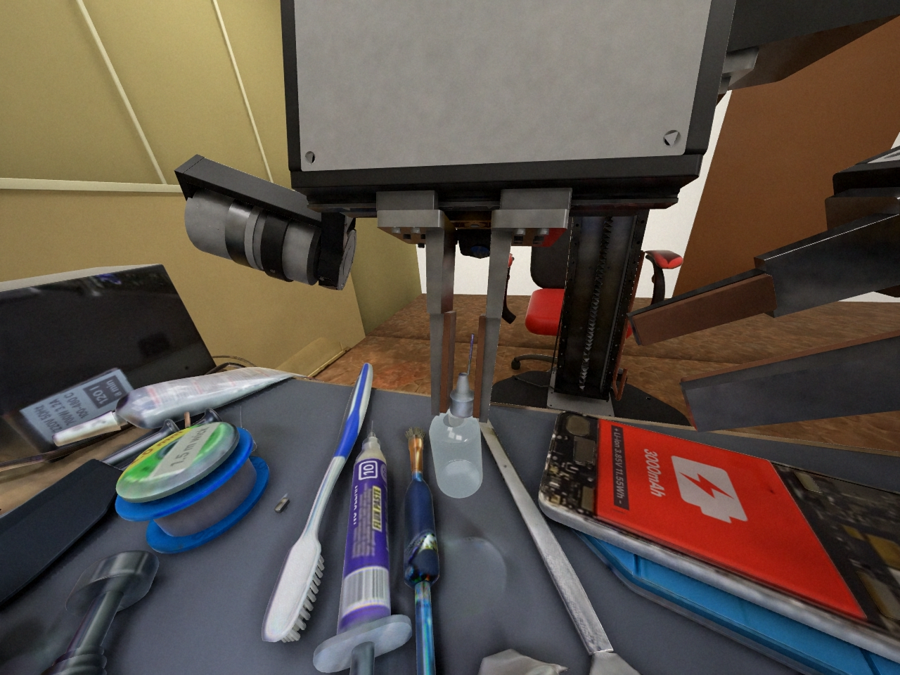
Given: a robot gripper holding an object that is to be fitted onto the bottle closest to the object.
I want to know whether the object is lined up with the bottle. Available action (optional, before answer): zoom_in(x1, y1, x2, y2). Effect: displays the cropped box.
zoom_in(410, 330, 520, 440)
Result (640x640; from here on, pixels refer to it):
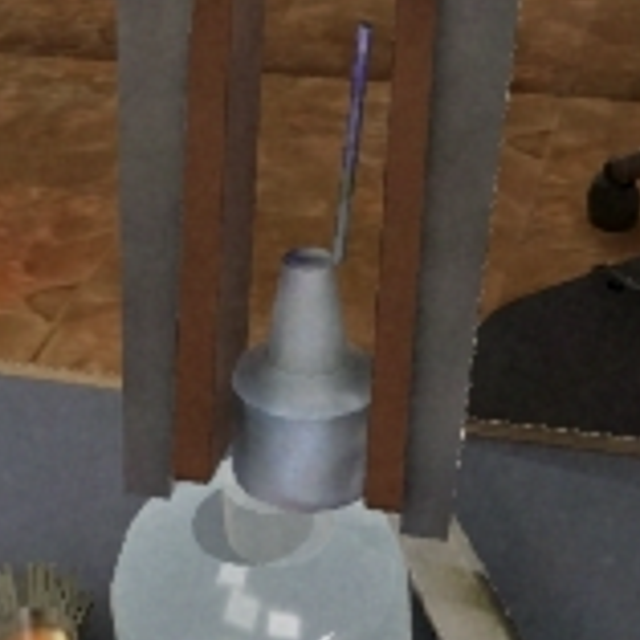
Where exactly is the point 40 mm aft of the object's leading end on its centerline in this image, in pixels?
(308, 25)
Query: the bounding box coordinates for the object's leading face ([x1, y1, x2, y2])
[232, 421, 382, 512]
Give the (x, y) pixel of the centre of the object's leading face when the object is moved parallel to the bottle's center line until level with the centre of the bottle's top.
(309, 495)
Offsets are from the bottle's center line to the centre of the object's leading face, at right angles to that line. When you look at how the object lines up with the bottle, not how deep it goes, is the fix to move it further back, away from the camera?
Yes
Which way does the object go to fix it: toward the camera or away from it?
Away from the camera, 3.1 mm.
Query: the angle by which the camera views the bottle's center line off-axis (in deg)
49 deg
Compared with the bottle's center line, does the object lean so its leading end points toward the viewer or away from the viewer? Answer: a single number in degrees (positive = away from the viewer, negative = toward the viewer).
-5
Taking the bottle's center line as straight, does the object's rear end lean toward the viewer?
no
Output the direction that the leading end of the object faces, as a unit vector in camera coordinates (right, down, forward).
[0.01, 0.94, 0.35]
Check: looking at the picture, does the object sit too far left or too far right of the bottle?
Too far right
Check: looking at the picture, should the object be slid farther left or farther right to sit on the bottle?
Farther left
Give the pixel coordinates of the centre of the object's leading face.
(306, 464)
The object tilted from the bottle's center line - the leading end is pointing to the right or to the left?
left
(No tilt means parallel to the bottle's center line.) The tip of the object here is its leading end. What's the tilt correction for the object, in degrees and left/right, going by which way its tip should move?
4° right
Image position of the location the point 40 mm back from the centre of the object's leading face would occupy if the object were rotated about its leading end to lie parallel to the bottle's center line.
(277, 44)
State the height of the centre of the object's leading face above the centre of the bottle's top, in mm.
3.4 mm
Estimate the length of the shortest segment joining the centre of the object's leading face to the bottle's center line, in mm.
4.2 mm
